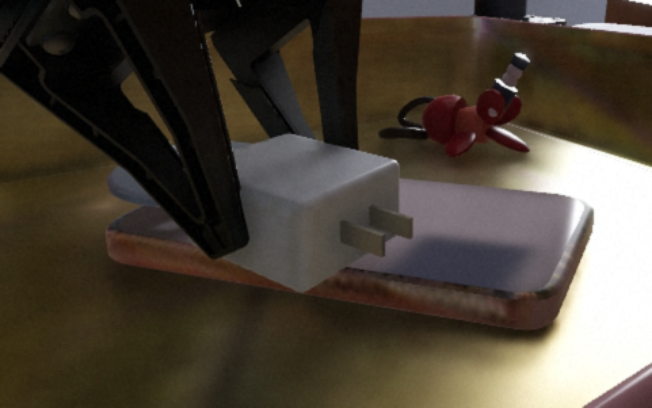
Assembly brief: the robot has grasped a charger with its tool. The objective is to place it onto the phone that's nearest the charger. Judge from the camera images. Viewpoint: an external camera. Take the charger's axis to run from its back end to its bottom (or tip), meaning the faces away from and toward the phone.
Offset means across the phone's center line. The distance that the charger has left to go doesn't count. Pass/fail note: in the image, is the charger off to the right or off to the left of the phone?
Off to the left

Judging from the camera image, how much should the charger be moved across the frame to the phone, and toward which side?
22.1 mm toward the right

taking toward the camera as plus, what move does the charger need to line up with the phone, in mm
-23.2 mm

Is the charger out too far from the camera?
No
